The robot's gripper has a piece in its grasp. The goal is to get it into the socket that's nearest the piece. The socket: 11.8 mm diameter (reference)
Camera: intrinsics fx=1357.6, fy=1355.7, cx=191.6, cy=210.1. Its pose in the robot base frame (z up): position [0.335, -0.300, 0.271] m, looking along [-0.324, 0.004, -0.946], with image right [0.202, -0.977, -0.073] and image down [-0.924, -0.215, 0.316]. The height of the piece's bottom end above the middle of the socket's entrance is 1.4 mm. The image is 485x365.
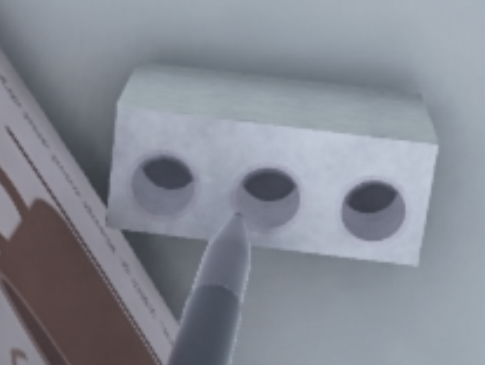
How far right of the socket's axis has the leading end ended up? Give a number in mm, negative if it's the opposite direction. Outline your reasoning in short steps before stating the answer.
Leading end at (239, 213), socket at (267, 198)
Gap along the axis ≈ 1.4 mm
Pushed straight in, it lands at (239, 210)
Its miss has a component of 26.6 px left
Scale that way ≈ 5.41 px/mm
Offset = 26.6 / 5.41 = 4.9 mm
=> -4.9

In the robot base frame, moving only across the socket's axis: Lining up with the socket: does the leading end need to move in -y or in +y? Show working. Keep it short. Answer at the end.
Move right ≈ 4.9 mm, along [0.13, -0.99, 0.00]
Move away from the camera ≈ -2.9 mm, along [-0.99, -0.13, 0.00]
y: 4.9 × -0.99 + -2.9 × -0.13 = -4.5 mm
=> -y

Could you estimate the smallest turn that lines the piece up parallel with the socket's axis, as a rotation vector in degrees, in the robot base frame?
[3, 3, 0]

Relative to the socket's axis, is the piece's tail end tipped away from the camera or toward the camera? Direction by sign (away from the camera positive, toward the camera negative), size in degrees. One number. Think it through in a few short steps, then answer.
If it were straight, the piece would be seen about 19° from end-on
It's seen about 22° from end-on
Its tail end leans 22 - 19 = 3° away from the camera, so its leading end points toward the camera
=> 3

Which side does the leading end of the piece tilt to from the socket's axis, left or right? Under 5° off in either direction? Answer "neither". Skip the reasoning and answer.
neither

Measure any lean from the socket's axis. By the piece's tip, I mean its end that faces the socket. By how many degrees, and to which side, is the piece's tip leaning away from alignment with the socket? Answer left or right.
3 degrees, right

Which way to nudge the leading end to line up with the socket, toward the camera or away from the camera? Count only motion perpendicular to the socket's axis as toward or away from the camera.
Toward

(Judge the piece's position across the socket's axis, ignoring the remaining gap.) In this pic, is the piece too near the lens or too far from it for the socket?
Too far

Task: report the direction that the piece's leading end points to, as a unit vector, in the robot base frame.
[0.05, -0.04, -1.00]

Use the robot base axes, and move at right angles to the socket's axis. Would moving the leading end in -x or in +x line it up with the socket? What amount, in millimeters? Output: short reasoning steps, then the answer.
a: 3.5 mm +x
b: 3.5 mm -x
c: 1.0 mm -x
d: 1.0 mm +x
Move right ≈ 4.9 mm, along [0.13, -0.99, 0.00]
Move away from the camera ≈ -2.9 mm, along [-0.99, -0.13, 0.00]
x: 4.9 × 0.13 + -2.9 × -0.99 = 3.5 mm
=> a

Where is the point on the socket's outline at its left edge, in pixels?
(235, 195)

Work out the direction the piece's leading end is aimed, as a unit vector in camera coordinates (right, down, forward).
[0.13, -0.35, 0.93]

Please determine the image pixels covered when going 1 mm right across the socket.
5.4

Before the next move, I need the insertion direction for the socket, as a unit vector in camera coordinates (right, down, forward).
[0.07, -0.32, 0.95]
